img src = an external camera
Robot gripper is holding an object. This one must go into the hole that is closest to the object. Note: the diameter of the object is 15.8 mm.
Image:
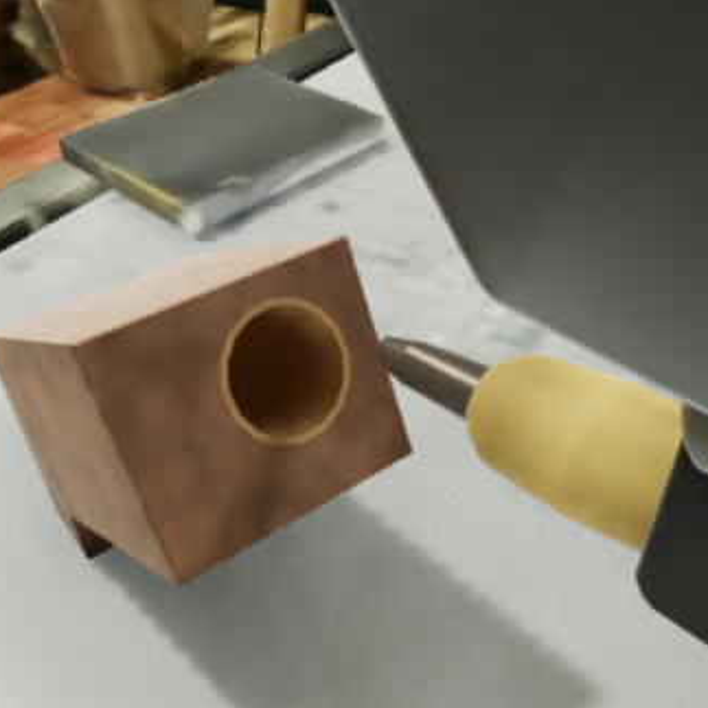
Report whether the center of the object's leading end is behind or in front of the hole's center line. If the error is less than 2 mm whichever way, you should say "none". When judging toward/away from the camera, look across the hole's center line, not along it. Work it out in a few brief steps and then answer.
Leading end at (383, 349), hole at (288, 372)
Gap along the axis ≈ 9.6 mm
Pushed straight in, it lands at (342, 346)
Its miss has a component of 51.8 px away from the viewer
Scale that way ≈ 6.56 px/mm
Offset = 51.8 / 6.56 = 7.9 mm
=> Behind
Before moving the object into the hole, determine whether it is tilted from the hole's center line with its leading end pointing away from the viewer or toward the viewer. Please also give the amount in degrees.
18° toward
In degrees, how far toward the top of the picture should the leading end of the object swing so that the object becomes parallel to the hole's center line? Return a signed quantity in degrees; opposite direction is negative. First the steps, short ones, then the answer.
Leading end at (383, 349)
30 mm back along its center line: (588, 445)
If it were straight, that would be at (559, 360)
The difference has a component of 84.4 px toward the bottom of the picture
At about 9.82 px/mm, that's 84.4 / 9.82 = 8.6 mm
Its tail end leans asin(8.6 / 30) = 17° that way, so its leading end points toward the top of the picture
=> -17
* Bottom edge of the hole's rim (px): (283, 438)
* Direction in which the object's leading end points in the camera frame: [-0.74, -0.43, 0.52]
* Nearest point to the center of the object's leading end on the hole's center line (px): (327, 376)
